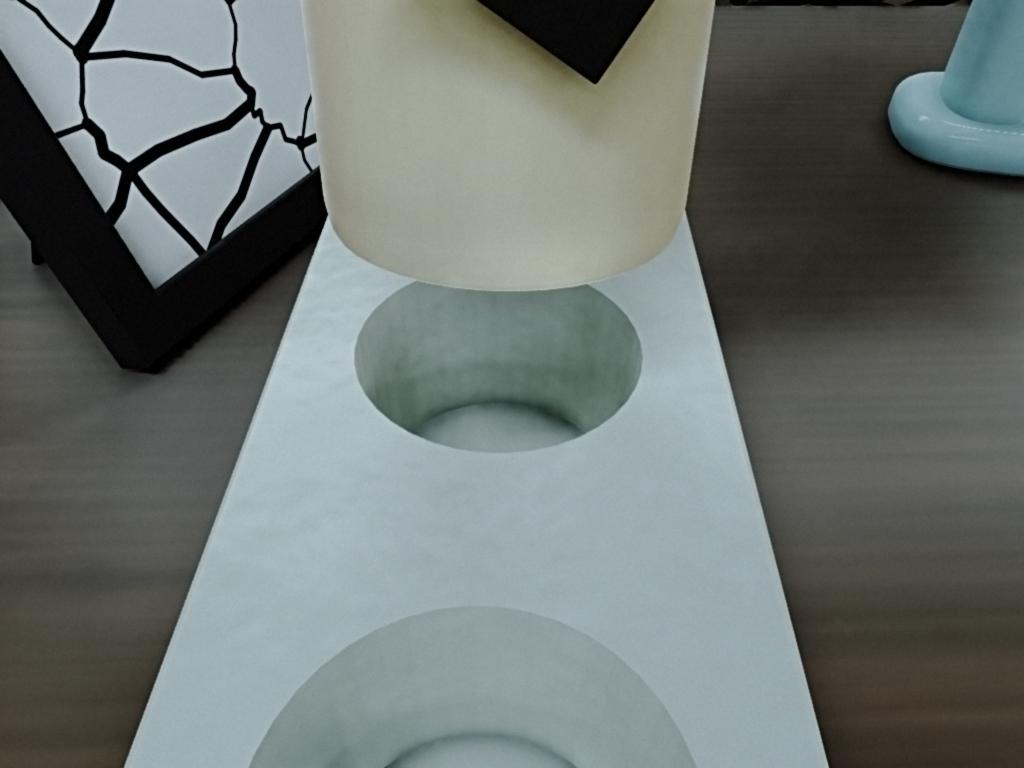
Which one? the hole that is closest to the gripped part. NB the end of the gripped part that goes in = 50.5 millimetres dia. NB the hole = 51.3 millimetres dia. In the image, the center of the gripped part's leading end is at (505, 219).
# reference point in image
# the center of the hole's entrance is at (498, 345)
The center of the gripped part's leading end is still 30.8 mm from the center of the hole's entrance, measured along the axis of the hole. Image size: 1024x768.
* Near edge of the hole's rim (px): (497, 453)
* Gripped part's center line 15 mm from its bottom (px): (506, 113)
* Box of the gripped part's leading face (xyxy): [332, 166, 676, 295]
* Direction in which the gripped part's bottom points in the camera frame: [-0.02, 0.84, 0.55]
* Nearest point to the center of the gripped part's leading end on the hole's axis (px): (499, 192)
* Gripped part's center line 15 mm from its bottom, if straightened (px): (506, 120)
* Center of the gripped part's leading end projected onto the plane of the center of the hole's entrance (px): (503, 374)

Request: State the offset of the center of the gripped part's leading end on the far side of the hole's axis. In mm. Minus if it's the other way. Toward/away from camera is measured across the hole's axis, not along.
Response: -7.7

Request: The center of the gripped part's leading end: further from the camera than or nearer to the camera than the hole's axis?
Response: Nearer

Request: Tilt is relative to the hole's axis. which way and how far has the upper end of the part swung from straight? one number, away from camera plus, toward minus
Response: +10°

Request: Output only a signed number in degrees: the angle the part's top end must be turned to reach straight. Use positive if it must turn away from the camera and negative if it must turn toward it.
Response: -10
